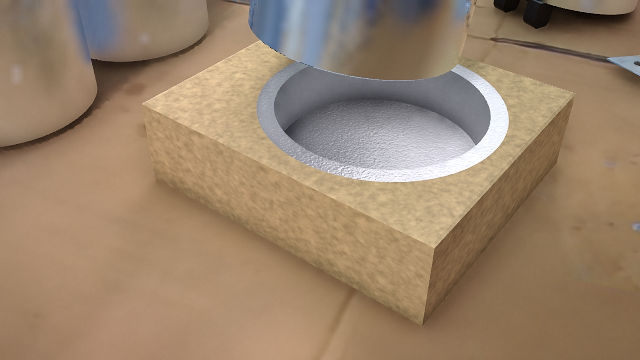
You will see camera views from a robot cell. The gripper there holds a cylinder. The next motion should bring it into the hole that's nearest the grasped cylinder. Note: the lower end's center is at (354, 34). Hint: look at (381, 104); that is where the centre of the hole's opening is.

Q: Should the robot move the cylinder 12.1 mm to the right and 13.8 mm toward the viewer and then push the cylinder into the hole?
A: Not yet. Swing the cylinder's upper end 8° to the left and 6° toward the viewer, pivoting on its lower end. Then make that move, and slide it straight in.
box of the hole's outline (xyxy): [274, 54, 490, 169]
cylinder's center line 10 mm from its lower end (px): (359, 9)
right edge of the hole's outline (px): (490, 110)
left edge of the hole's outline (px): (274, 98)
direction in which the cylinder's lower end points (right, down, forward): [-0.16, 0.83, 0.54]
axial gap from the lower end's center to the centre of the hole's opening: 22.9 mm
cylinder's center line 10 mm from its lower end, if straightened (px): (355, 10)
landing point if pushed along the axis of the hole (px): (352, 85)
